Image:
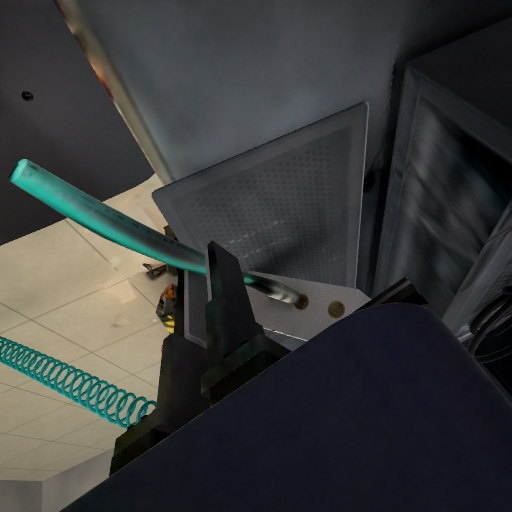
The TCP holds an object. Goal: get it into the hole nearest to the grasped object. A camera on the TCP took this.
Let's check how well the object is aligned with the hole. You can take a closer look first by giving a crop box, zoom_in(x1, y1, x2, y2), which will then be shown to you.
zoom_in(240, 240, 340, 340)
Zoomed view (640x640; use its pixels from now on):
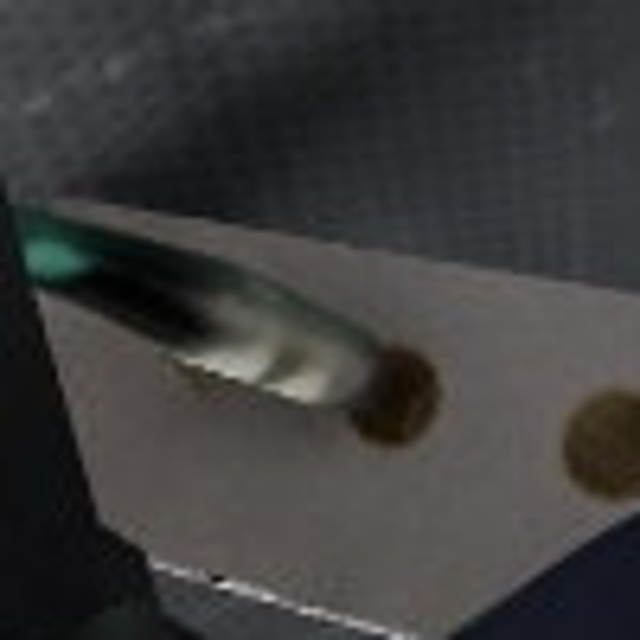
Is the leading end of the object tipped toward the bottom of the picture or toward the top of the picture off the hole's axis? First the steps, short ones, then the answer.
Leading end at [345, 367]
50 mm back along its center line: [107, 264]
If it were straight, that would be at [110, 246]
The difference has a component of 16.9 px toward the bottom of the picture
At about 9.92 px/mm, that's 16.9 / 9.92 = 1.7 mm
Its back end leans asin(1.7 / 50) = 2° that way, so its leading end points toward the top of the picture
=> Up
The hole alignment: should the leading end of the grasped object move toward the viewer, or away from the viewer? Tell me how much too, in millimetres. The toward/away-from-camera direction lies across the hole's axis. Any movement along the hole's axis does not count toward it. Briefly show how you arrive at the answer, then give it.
Leading end at [345, 367], hole at [391, 396]
Gap along the axis ≈ 5.9 mm
Pushed straight in, it lands at [369, 379]
Its miss has a component of 27.7 px away from the viewer
Scale that way ≈ 7.26 px/mm
Offset = 27.7 / 7.26 = 3.8 mm
=> Toward, 3.8 mm
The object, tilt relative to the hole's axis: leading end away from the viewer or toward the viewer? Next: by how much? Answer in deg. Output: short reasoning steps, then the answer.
Leading end at [345, 367]
50 mm back along its center line: [107, 264]
If it were straight, that would be at [110, 246]
The difference has a component of 5.4 px toward the viewer
At about 7.72 px/mm, that's 5.4 / 7.72 = 0.7 mm
Its back end leans asin(0.7 / 50) = 1° that way, so its leading end points away from the viewer
=> Away, 1°
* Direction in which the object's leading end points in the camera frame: [0.57, 0.30, 0.77]
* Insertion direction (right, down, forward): [0.56, 0.34, 0.76]
